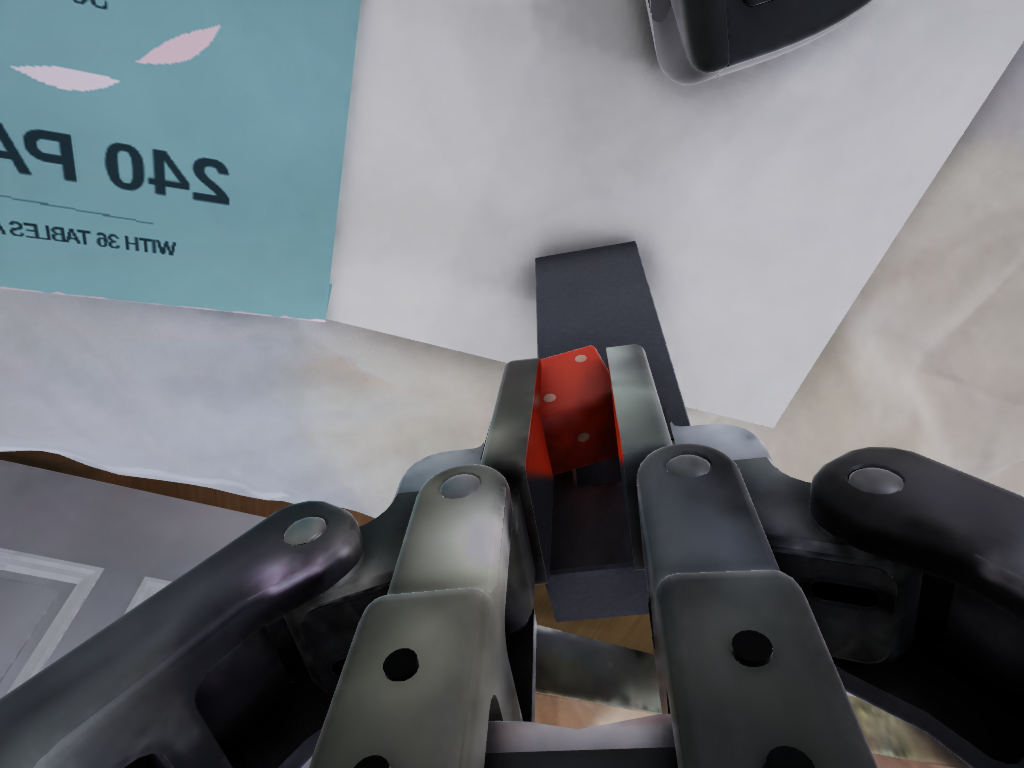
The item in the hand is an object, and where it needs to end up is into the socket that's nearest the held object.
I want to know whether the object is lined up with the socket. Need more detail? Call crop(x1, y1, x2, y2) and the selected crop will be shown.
crop(420, 280, 720, 580)
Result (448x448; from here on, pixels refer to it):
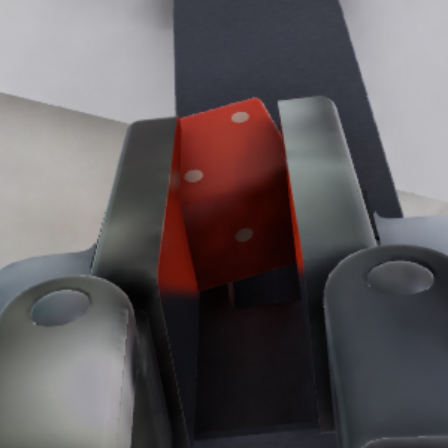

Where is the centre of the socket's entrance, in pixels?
[292, 250]

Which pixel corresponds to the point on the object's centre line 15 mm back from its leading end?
[218, 152]

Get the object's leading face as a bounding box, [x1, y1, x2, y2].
[160, 185, 311, 298]

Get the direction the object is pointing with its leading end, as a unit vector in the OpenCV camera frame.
[0.17, 0.76, 0.63]

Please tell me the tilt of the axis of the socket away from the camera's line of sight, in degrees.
45°

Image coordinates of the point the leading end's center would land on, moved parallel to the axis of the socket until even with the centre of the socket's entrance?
[236, 260]

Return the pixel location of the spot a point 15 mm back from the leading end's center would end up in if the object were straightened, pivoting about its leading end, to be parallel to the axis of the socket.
[216, 152]

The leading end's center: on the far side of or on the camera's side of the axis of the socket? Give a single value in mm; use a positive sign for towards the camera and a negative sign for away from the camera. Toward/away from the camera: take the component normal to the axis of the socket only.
0.4

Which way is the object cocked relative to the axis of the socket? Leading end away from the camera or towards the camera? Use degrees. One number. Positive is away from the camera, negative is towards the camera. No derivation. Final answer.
1

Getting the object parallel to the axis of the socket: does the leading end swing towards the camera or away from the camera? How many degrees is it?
towards, 1°

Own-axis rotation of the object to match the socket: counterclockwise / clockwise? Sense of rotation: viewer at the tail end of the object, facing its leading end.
clockwise

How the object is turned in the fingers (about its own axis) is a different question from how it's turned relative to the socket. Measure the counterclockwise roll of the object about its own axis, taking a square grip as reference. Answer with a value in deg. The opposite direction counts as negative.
15

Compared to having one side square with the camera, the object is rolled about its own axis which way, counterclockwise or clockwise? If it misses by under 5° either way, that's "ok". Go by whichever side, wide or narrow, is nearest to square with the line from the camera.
counterclockwise
